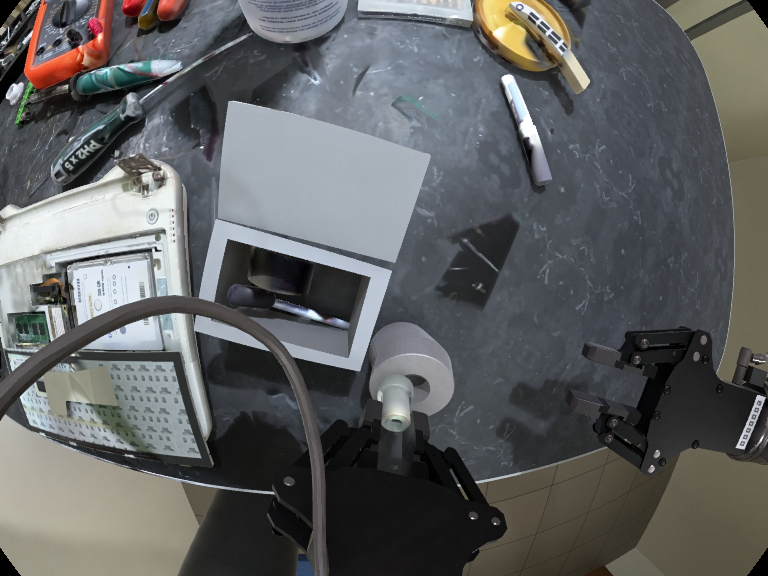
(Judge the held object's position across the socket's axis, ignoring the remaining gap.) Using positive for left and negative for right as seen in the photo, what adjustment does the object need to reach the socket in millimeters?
-9.0 mm
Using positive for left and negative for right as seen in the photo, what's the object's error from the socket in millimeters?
+9.0 mm
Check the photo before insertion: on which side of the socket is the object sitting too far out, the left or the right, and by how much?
The left, 9.0 mm
